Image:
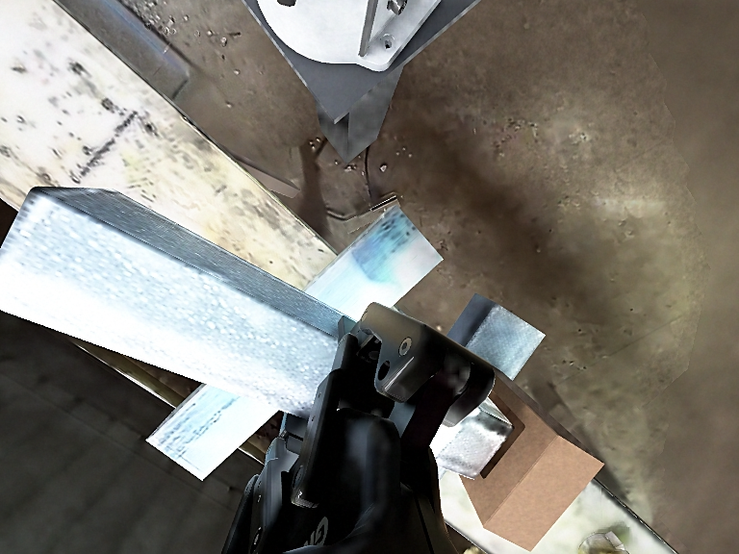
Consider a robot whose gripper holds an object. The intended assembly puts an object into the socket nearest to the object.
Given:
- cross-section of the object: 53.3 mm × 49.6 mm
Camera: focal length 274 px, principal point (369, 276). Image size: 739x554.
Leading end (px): (474, 428)
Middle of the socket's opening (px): (487, 430)
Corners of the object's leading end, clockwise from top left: (475, 384), (515, 427), (473, 480), (441, 429)
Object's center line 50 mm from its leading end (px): (431, 408)
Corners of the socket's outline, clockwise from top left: (491, 388), (526, 426), (483, 480), (457, 432)
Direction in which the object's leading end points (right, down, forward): [0.80, 0.50, 0.35]
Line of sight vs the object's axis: 40 deg
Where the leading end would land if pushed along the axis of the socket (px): (487, 435)
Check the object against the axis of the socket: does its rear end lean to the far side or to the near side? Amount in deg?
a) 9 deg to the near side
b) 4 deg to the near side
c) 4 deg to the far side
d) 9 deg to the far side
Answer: a
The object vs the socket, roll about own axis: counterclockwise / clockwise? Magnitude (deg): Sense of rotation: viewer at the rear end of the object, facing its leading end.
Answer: Clockwise, 1 deg
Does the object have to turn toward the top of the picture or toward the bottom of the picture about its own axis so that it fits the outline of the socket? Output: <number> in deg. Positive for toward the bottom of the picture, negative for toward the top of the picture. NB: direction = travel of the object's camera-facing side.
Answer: -1
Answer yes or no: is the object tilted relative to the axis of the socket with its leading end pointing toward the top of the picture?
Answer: Yes
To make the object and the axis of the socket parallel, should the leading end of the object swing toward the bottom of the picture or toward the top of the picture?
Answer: Down
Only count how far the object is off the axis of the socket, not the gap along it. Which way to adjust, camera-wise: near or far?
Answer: Far.
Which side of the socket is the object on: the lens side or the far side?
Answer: the lens side
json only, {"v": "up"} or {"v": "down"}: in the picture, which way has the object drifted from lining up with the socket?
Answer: {"v": "down"}
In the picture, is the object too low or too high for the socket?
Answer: It's too low in the picture.
